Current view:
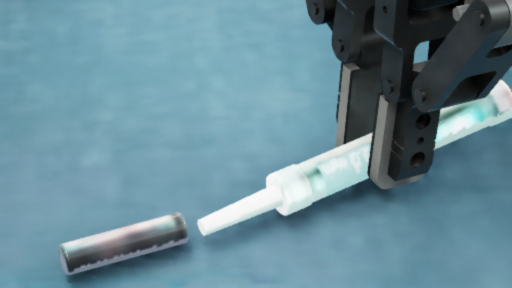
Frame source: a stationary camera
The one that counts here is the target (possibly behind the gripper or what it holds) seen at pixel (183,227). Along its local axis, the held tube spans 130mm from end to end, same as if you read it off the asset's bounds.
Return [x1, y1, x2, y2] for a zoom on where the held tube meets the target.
[130, 140, 270, 280]
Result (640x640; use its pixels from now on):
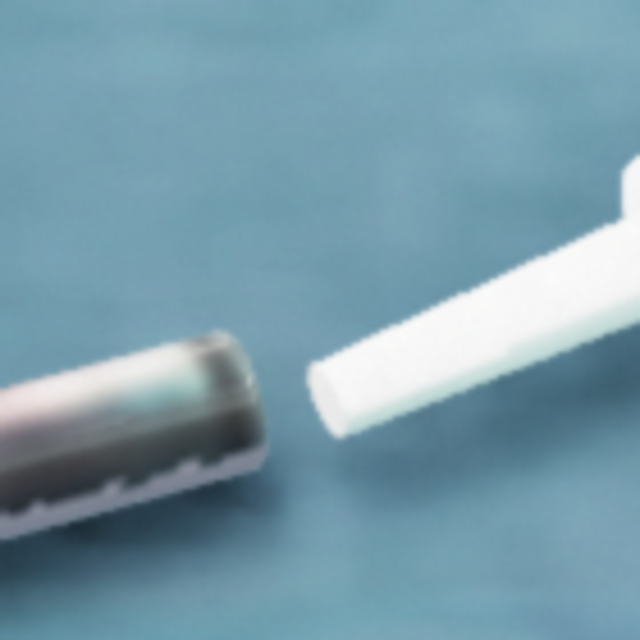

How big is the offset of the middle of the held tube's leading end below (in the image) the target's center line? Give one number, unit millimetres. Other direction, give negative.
1.9

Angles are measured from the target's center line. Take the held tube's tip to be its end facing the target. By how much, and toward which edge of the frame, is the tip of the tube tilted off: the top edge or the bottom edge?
7° toward the bottom edge

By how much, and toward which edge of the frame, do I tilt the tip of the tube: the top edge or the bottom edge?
7° toward the top edge

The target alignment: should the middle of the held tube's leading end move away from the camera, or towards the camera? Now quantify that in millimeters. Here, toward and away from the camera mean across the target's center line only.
Away, 2.8 mm

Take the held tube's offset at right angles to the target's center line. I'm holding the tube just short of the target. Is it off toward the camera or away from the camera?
It's off toward the camera.

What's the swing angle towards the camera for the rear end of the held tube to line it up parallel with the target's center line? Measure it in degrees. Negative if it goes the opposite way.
2
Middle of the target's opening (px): (244, 398)
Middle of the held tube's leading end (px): (327, 401)
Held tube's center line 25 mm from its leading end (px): (608, 280)
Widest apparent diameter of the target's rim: 120 px
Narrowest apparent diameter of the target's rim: 33 px
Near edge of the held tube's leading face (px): (339, 397)
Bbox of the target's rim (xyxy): [221, 340, 266, 456]
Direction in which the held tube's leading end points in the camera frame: [-0.86, 0.36, -0.36]
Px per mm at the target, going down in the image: 13.1
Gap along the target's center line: 5.5 mm
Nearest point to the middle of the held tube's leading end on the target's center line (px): (310, 380)
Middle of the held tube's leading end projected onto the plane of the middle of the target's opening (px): (260, 419)
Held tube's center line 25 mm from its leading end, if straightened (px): (625, 319)
